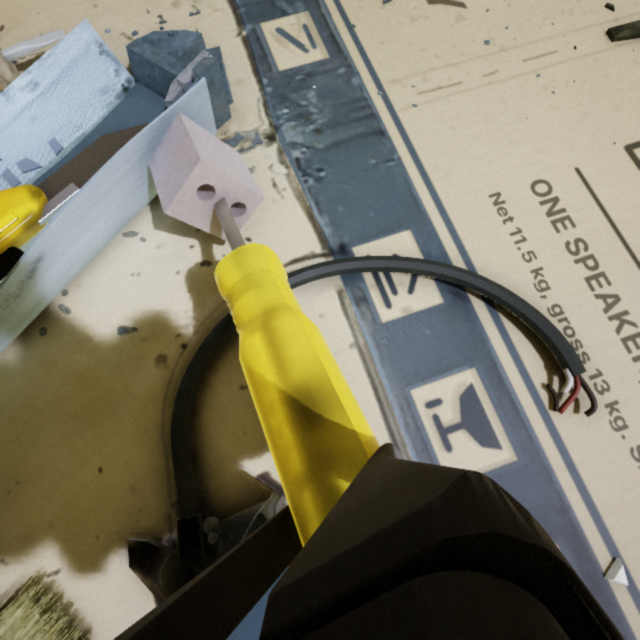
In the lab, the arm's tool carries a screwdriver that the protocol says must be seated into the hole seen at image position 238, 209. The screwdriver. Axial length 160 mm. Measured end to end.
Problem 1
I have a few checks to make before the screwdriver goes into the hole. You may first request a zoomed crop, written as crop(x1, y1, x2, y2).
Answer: crop(160, 160, 260, 260)
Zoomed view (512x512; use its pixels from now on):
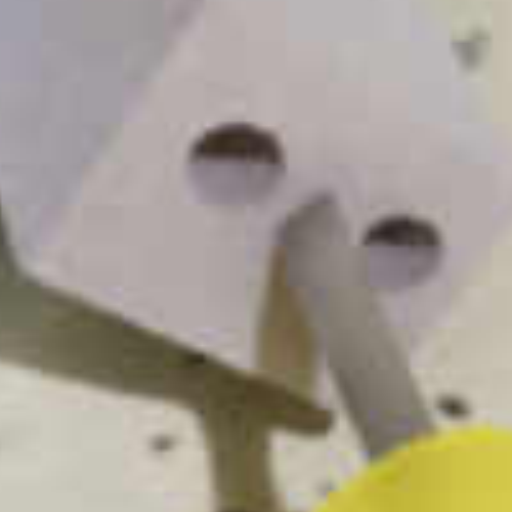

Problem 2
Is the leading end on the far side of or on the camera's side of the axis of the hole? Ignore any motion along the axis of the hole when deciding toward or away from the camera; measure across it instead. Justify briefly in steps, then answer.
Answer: Leading end at (301, 211), hole at (399, 255)
Gap along the axis ≈ 0.3 mm
Pushed straight in, it lands at (300, 209)
Its miss has a component of 81.6 px towards the camera
Scale that way ≈ 9.45 px/mm
Offset = 81.6 / 9.45 = 8.6 mm
So: camera's side
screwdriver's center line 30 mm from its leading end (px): (391, 419)
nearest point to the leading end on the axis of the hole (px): (400, 257)
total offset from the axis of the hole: 10.7 mm
